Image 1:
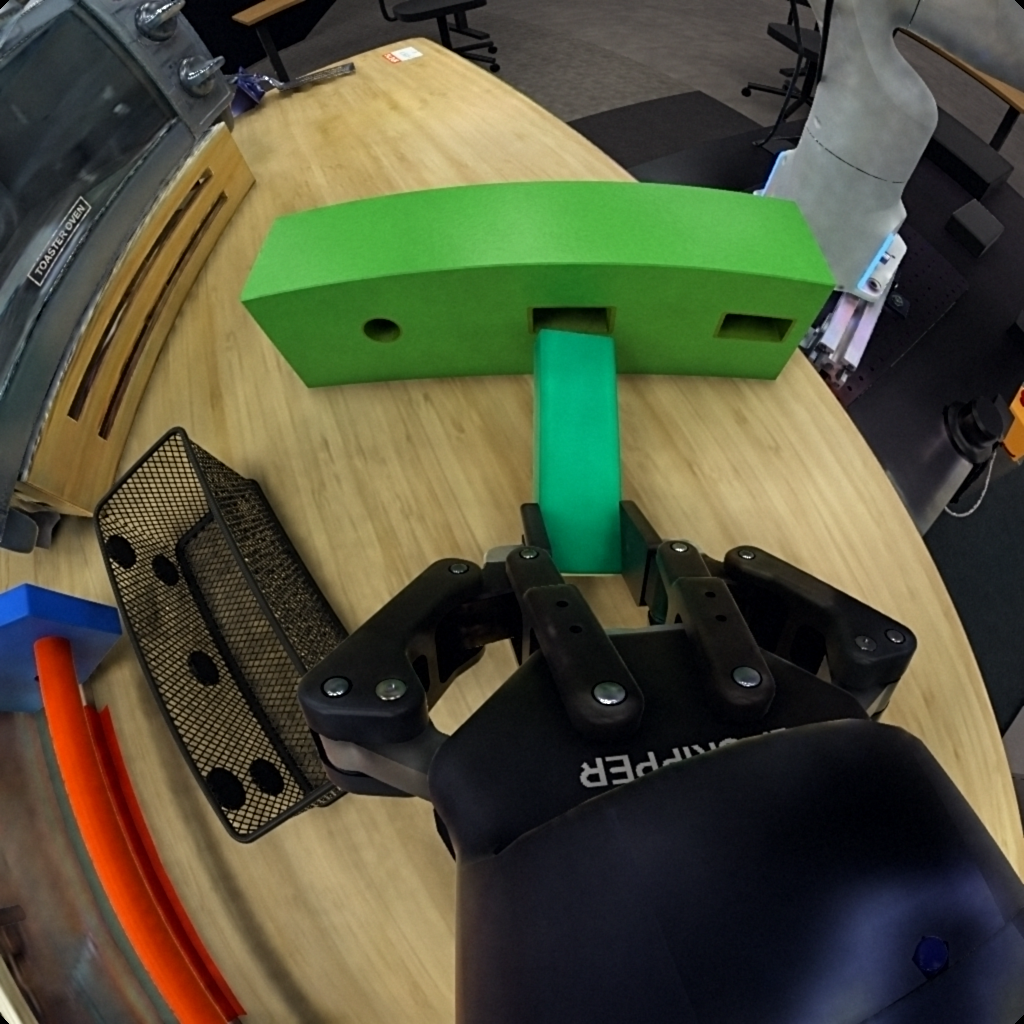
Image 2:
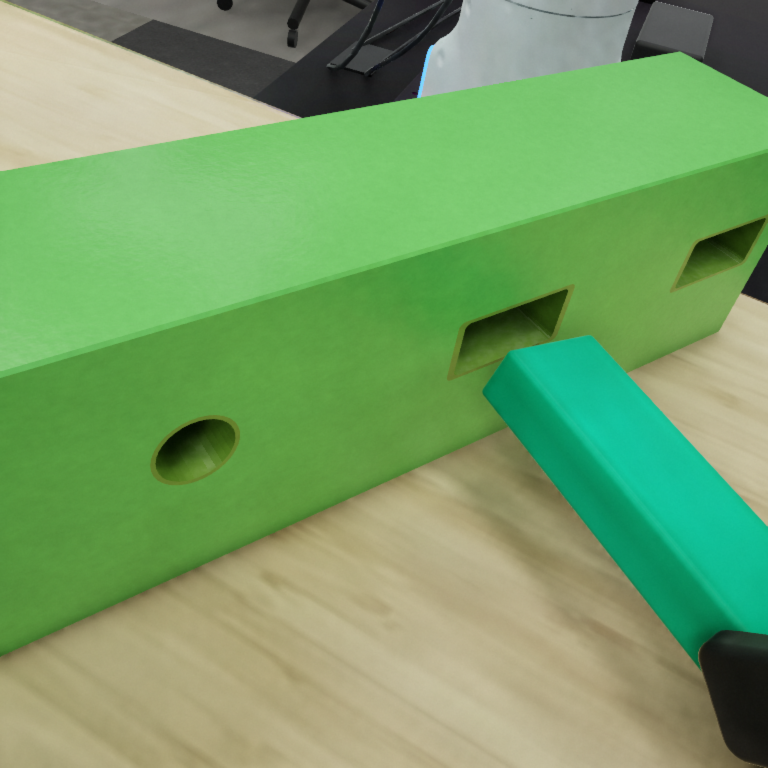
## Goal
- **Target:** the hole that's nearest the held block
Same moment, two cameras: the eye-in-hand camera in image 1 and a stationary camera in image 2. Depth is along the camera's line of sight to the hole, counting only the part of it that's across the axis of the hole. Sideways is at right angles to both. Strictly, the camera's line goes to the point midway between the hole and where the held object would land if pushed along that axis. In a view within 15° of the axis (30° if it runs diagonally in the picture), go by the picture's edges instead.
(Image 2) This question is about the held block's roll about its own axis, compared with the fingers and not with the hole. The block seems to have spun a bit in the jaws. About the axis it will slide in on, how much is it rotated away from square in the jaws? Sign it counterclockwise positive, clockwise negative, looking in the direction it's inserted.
-6°
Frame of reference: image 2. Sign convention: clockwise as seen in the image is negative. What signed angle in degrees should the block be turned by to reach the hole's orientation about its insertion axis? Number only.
13
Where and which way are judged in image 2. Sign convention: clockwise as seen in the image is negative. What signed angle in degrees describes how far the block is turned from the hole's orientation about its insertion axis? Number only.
-13
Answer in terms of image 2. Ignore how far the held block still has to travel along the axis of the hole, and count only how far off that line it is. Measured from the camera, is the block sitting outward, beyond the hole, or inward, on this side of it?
Outward
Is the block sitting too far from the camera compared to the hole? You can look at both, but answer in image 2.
Yes
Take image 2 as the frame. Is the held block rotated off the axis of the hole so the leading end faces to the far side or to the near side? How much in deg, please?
5° to the near side
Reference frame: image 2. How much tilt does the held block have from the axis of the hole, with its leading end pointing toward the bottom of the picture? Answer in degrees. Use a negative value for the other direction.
-6
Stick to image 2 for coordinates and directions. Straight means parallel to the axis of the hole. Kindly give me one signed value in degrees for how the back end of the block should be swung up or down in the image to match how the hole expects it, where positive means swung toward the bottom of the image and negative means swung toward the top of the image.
-6°
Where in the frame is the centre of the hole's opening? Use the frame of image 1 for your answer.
[571, 320]
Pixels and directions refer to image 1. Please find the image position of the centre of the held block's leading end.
[573, 340]
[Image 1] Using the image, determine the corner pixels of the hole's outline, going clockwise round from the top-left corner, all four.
[531, 308], [612, 307], [608, 332], [533, 333]
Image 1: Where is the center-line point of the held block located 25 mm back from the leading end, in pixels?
[575, 397]
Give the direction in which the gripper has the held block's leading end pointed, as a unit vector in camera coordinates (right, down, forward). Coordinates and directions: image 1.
[0.02, -0.98, 0.18]
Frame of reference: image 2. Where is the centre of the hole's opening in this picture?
[511, 331]
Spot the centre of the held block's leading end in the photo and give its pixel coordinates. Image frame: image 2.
[536, 361]
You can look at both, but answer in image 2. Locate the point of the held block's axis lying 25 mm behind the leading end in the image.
[607, 444]
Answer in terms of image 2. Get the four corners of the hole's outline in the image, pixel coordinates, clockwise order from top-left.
[466, 324], [569, 287], [551, 338], [452, 376]
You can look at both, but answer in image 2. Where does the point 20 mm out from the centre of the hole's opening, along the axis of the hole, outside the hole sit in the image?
[569, 386]
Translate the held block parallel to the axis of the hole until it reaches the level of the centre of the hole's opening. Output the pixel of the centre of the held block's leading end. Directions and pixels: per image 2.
[511, 337]
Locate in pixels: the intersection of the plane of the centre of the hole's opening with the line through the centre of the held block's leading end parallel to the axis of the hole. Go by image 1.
[572, 323]
